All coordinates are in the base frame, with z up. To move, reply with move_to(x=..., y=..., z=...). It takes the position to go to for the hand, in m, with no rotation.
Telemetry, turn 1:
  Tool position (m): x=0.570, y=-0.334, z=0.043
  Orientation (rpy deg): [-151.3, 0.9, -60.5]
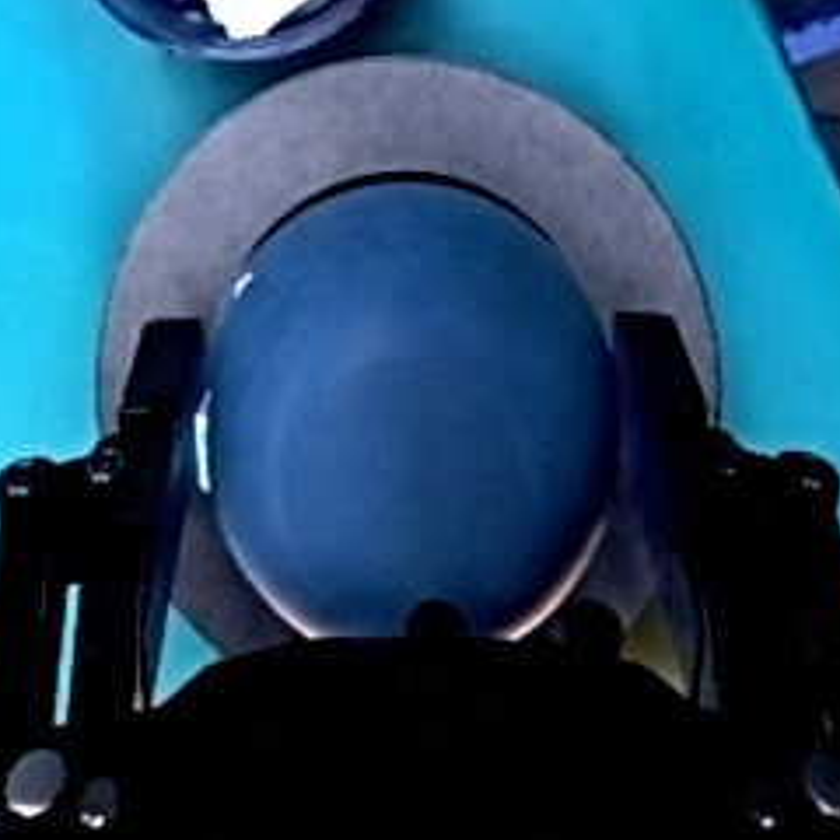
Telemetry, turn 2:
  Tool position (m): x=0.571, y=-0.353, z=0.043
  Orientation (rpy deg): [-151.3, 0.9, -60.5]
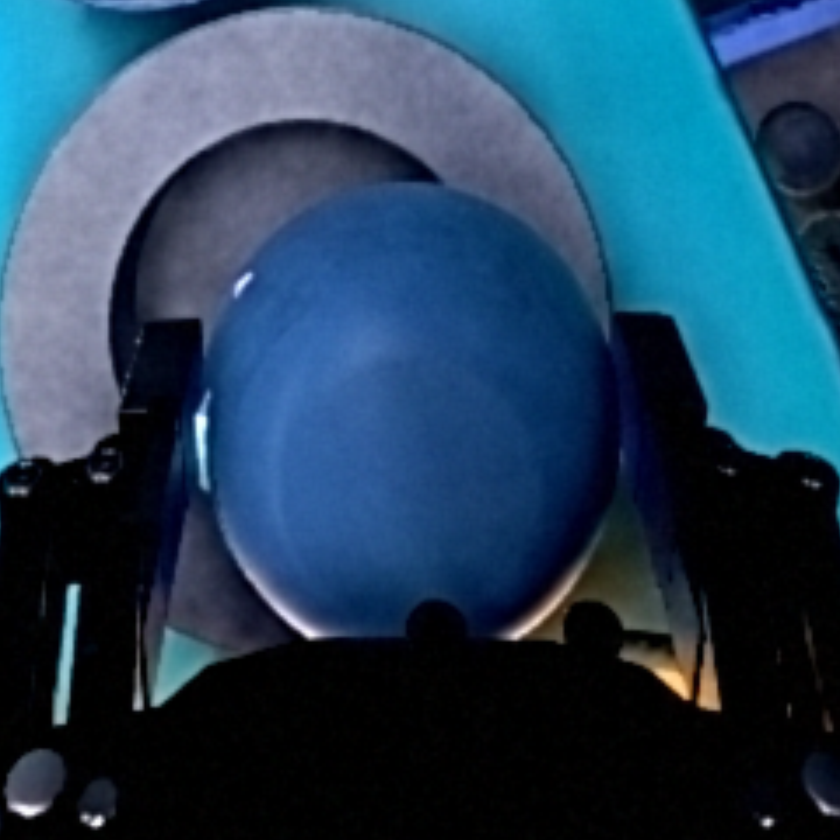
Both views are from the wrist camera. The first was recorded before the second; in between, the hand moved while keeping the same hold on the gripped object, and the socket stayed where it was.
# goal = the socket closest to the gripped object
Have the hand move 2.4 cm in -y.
move_to(x=0.571, y=-0.377, z=0.043)
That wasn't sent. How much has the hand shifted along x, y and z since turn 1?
x=0.001, y=-0.019, z=0.000
